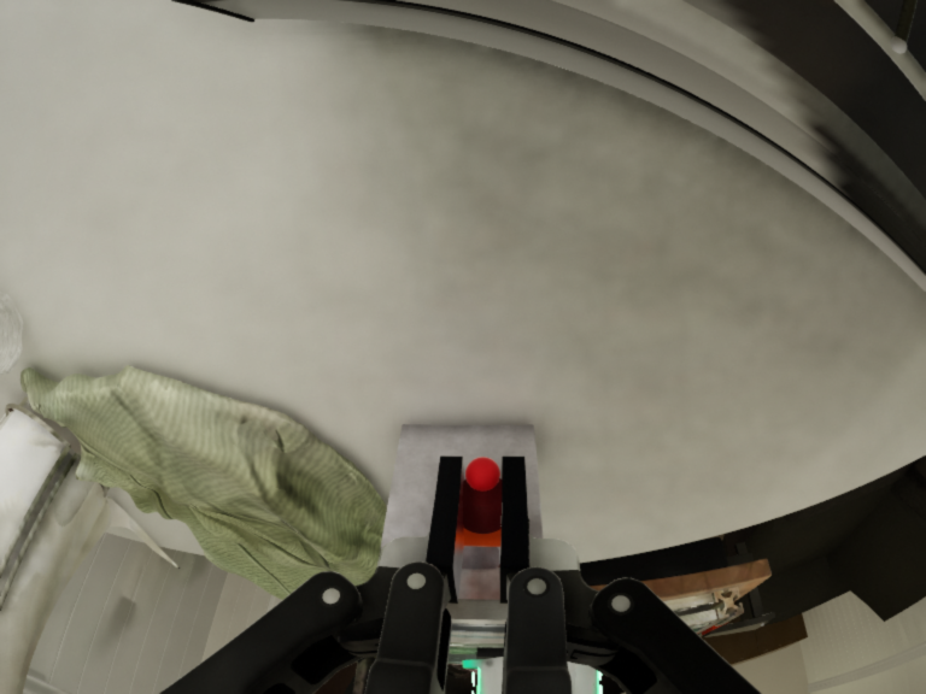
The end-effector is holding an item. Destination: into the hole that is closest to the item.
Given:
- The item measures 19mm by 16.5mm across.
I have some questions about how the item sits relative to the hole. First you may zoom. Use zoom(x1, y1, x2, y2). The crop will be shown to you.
zoom(390, 410, 610, 630)
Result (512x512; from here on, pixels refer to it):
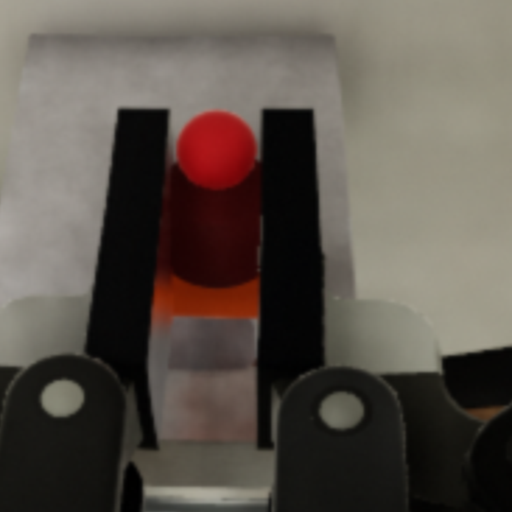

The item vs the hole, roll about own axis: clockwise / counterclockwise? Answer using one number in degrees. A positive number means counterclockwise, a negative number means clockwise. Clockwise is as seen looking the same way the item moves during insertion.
-1

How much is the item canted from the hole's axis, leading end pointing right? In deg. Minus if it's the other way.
0

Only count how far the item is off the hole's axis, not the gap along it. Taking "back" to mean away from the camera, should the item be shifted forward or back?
back

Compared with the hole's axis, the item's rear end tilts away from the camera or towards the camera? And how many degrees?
Away, 13°

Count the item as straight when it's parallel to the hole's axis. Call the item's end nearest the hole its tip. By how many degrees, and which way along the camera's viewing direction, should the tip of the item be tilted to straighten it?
13° away from the camera

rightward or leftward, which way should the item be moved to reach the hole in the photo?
leftward

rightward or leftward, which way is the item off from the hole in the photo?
rightward

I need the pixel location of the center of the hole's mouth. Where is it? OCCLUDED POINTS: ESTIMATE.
[195, 321]

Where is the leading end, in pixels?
[218, 280]

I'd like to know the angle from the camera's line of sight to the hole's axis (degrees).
23°

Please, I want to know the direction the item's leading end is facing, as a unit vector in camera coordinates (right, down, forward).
[0.04, 0.90, 0.43]

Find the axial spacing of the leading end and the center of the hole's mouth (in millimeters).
21 mm

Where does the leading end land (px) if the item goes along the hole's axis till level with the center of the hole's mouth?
[219, 336]

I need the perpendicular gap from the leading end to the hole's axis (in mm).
5 mm
